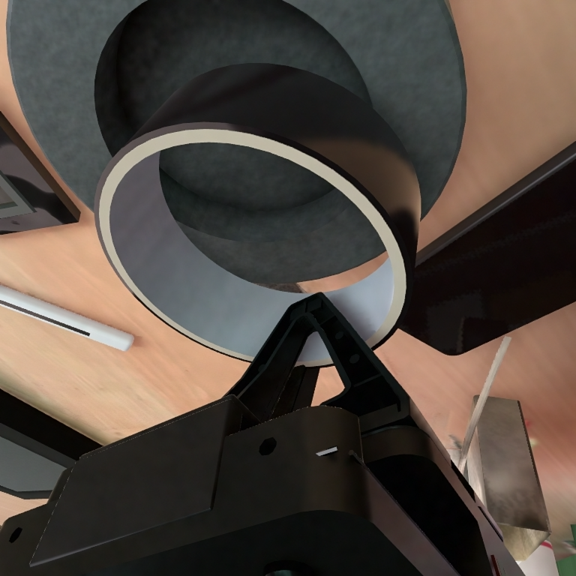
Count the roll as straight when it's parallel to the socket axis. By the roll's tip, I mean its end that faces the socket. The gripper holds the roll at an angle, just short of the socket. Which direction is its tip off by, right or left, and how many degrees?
Right, 8 degrees
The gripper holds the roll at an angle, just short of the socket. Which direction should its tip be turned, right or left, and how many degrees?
Left, 8 degrees
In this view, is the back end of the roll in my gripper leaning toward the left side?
Yes
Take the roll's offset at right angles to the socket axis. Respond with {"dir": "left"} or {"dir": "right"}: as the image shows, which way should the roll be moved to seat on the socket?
{"dir": "left"}
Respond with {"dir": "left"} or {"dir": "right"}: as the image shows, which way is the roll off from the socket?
{"dir": "right"}
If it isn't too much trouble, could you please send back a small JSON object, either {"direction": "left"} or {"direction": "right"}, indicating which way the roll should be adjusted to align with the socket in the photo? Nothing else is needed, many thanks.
{"direction": "left"}
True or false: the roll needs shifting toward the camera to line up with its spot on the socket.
True
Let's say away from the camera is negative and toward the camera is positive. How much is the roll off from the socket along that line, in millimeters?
-7.4 mm
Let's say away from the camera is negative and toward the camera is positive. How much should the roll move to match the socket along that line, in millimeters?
+7.4 mm
